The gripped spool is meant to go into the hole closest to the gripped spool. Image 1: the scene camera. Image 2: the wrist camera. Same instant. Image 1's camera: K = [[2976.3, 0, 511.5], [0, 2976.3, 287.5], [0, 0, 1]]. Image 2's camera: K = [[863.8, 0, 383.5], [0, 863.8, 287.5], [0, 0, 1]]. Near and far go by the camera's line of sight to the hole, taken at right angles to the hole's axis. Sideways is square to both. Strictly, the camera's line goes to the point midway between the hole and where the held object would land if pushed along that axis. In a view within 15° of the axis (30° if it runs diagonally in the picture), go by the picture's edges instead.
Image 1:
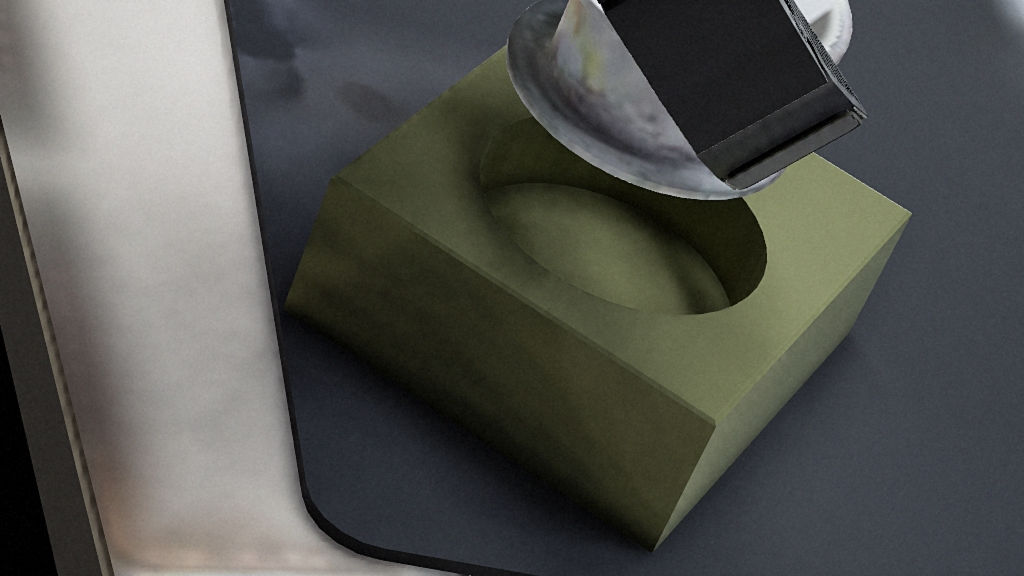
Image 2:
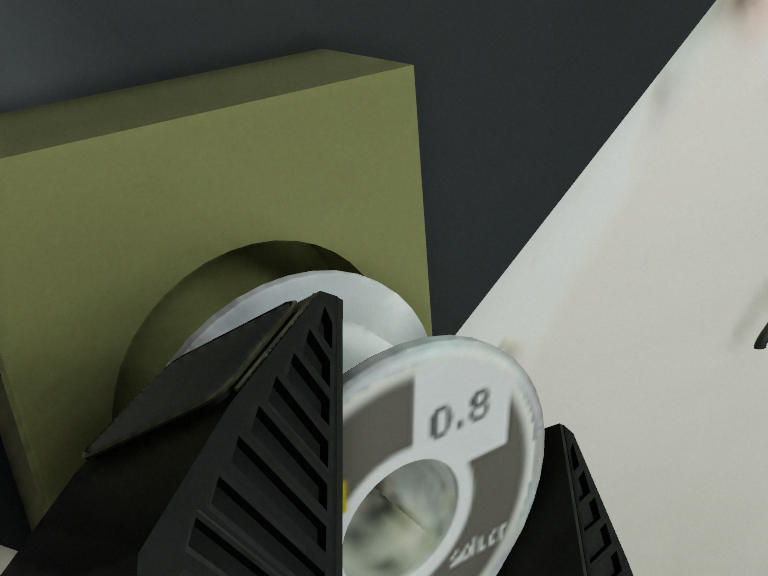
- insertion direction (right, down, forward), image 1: [-0.31, 0.73, 0.60]
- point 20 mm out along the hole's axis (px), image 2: [317, 429]
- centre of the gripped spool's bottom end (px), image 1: [648, 99]
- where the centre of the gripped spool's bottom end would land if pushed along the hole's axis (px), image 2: [234, 379]
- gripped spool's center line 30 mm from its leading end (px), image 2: [404, 525]
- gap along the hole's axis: 22 mm
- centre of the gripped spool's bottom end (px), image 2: [292, 429]
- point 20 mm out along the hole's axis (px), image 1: [660, 130]
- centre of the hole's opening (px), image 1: [624, 210]
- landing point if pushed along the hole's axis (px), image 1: [609, 188]
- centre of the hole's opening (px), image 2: [263, 384]
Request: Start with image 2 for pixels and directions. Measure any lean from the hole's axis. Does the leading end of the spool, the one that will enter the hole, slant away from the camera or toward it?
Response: toward
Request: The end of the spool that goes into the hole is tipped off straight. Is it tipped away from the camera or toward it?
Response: toward
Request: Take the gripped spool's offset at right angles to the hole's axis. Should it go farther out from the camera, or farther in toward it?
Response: Farther out from the camera, 6 mm.
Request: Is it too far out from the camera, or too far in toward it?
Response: Too far in toward the camera, 6 mm.
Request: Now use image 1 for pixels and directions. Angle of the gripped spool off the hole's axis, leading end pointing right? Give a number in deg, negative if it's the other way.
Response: -1
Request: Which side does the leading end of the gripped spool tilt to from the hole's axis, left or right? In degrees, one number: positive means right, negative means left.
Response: -1
